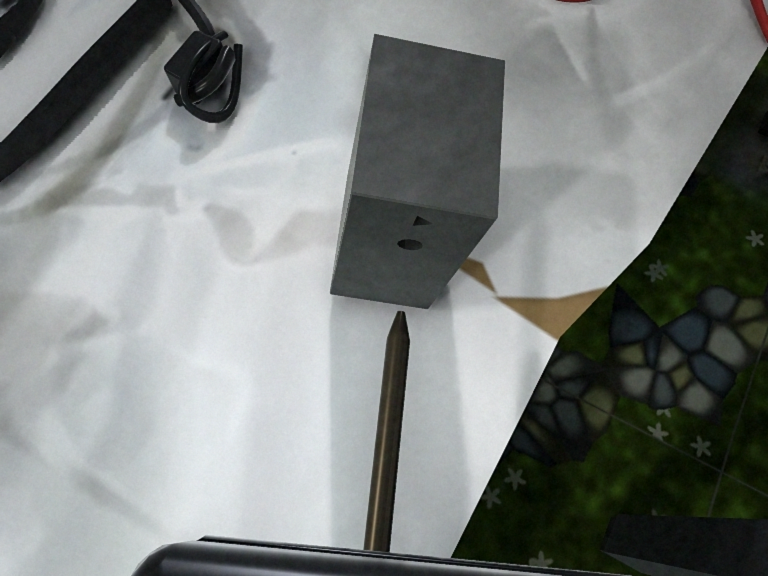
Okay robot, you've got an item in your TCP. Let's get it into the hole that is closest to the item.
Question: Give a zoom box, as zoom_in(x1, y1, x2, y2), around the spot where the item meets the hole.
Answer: zoom_in(270, 150, 540, 420)
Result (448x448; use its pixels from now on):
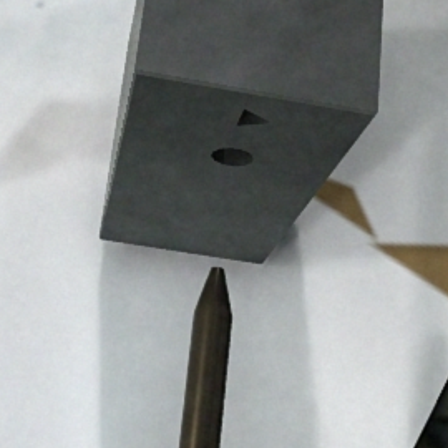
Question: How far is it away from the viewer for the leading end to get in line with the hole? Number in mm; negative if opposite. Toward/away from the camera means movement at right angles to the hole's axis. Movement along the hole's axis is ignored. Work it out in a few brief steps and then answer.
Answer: Leading end at (217, 268), hole at (232, 157)
Gap along the axis ≈ 18.9 mm
Pushed straight in, it lands at (229, 151)
Its miss has a component of 6.0 px toward the viewer
Scale that way ≈ 2.76 px/mm
Offset = 6.0 / 2.76 = 2.2 mm
So: 2.2
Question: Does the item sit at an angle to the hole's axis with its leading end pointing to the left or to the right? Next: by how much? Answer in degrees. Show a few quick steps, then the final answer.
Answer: Leading end at (217, 268)
20 mm back along its center line: (203, 406)
If it were straight, that would be at (203, 405)
The difference has a component of 0.4 px to the right
At about 7.23 px/mm, that's 0.4 / 7.23 = 0.1 mm
Its back end leans asin(0.1 / 20) = 0° that way
So: 0 deg
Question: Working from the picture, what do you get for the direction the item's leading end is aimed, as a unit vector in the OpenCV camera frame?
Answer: [0.11, -0.95, 0.30]
